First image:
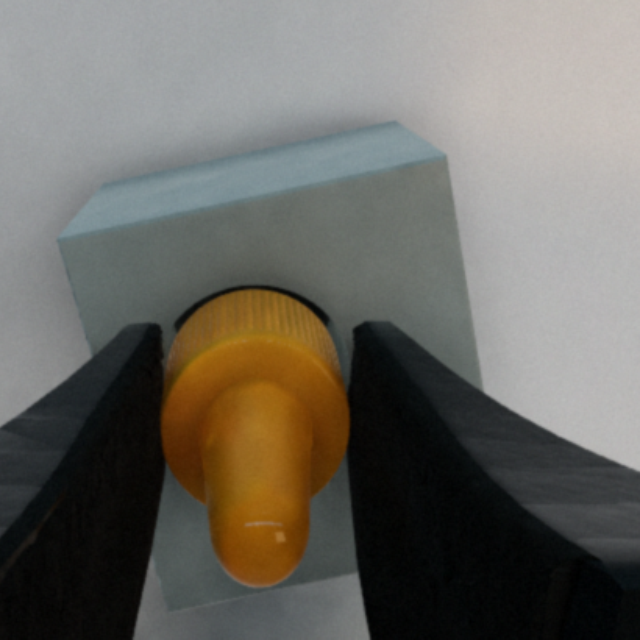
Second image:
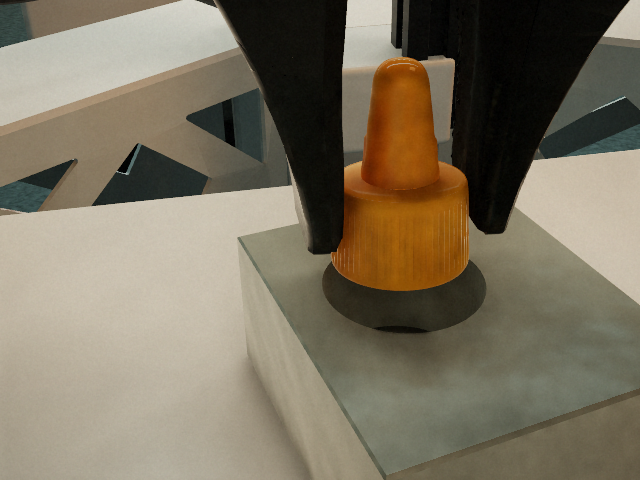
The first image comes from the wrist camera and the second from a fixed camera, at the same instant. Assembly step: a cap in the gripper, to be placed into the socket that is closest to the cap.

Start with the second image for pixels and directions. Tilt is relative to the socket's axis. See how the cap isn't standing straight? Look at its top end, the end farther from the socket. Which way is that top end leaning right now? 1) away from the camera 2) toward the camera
1

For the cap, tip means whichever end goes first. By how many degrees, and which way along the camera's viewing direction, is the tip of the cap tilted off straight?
6° toward the camera

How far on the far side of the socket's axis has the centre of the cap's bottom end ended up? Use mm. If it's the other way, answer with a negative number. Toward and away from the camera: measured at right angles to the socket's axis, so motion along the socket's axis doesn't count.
3.4

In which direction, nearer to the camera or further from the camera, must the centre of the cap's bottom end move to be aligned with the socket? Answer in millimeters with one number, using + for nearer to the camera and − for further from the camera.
3.4

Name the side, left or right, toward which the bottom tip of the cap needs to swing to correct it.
left
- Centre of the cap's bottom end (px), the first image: (253, 370)
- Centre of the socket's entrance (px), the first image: (253, 375)
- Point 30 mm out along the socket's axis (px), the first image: (257, 494)
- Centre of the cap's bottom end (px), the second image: (399, 258)
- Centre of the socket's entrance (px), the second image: (403, 281)
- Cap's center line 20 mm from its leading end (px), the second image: (399, 176)
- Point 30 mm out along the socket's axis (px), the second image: (408, 164)
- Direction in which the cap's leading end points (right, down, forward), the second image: [0.04, 0.90, 0.43]
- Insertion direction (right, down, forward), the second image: [0.02, 0.85, 0.53]
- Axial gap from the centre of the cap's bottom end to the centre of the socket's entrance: 4.2 mm
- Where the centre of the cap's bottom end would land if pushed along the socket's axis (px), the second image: (398, 273)
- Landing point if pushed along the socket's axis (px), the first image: (252, 358)

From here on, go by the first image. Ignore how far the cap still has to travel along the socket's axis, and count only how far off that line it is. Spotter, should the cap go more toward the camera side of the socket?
No
